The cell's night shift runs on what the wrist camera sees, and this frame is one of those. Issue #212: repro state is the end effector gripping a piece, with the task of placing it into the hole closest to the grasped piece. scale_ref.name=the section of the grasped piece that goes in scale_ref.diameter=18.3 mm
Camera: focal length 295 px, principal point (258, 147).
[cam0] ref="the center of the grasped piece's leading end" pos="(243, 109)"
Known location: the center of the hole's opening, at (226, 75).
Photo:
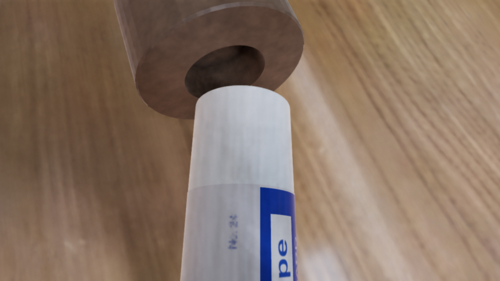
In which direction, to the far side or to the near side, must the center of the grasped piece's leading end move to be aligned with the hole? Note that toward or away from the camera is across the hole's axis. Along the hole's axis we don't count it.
far side

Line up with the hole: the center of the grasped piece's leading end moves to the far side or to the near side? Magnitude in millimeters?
far side, 11 mm

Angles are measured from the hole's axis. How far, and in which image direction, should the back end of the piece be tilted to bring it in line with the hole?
20° to the right

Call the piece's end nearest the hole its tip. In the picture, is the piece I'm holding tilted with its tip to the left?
No
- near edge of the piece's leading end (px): (234, 84)

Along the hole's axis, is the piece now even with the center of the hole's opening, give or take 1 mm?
no
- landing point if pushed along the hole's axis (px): (218, 47)
